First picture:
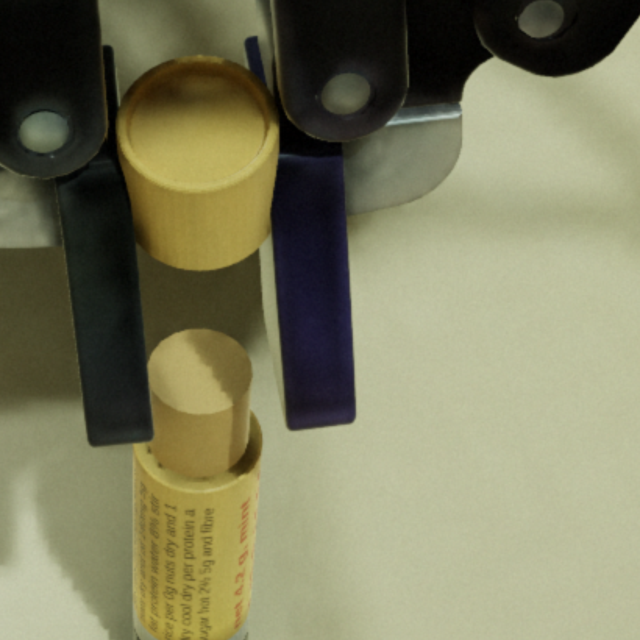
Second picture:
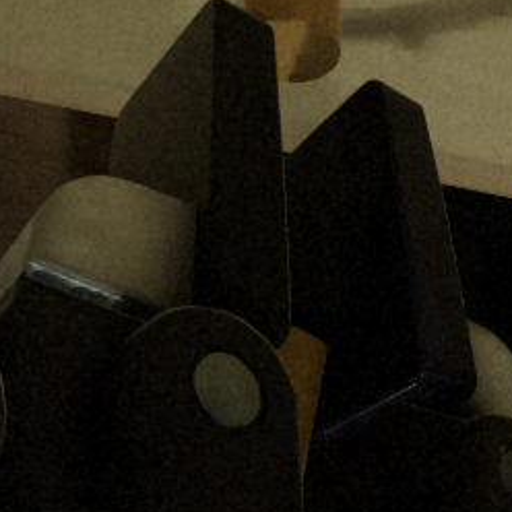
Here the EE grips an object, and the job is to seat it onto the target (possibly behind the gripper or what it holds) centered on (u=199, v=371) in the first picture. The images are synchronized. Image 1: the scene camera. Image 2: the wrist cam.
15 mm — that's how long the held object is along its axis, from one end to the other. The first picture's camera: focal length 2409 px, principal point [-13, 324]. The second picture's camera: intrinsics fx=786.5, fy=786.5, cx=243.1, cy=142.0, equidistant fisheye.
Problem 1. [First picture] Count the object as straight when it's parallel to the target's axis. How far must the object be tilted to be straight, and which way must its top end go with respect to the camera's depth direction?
8 degrees, top end away from the camera
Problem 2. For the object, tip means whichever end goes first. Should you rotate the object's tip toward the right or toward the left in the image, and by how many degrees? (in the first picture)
Toward the left, 2°
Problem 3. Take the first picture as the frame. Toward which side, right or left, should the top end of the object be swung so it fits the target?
right
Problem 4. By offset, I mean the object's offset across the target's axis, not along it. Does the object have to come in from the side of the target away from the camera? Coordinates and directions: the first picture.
No
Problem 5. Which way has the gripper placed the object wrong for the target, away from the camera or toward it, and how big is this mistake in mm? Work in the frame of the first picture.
Toward the camera, 2 mm.
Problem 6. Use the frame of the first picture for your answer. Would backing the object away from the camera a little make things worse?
No
